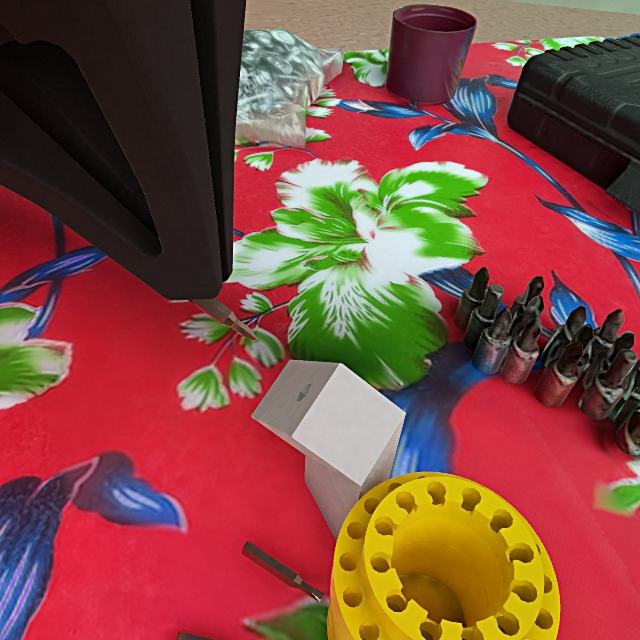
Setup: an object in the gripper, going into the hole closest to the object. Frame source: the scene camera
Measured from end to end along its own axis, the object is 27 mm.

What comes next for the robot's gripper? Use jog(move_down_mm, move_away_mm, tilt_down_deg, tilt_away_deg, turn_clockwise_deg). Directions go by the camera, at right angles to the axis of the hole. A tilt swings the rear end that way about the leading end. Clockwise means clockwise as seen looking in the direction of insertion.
jog(3.5, 2.7, 0, 0, 0)
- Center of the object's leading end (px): [256, 339]
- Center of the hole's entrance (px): [304, 392]
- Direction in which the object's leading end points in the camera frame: [0.76, 0.59, 0.26]
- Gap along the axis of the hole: 1.88 cm
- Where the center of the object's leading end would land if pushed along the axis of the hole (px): [314, 383]
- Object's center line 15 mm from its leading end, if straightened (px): [206, 302]
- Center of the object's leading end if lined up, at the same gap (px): [245, 349]
